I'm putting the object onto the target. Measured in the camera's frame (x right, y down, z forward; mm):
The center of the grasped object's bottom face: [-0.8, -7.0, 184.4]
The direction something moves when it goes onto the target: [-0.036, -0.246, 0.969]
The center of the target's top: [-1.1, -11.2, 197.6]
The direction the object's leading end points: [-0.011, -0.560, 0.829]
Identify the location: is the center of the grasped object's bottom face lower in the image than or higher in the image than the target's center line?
Lower

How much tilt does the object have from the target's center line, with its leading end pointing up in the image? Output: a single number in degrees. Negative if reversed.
+20

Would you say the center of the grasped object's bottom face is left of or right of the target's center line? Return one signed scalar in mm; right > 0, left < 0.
-0.3

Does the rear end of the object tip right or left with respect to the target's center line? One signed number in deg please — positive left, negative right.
+1
